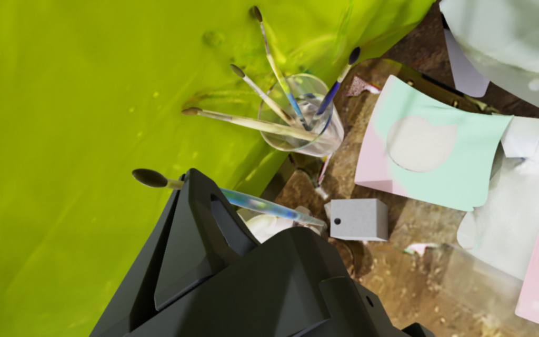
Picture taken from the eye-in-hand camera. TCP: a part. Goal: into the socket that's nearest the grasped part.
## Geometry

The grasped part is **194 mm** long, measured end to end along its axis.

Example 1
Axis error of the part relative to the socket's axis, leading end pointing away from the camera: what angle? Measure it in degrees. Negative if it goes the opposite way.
+1.2

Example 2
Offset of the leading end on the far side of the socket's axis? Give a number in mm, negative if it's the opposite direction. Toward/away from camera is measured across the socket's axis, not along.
-7.7
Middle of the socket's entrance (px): (337, 221)
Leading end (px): (322, 223)
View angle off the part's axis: 19.6 deg
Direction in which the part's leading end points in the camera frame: [0.44, 0.21, 0.87]
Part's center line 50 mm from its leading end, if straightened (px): (296, 215)
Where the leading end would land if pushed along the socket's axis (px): (343, 230)
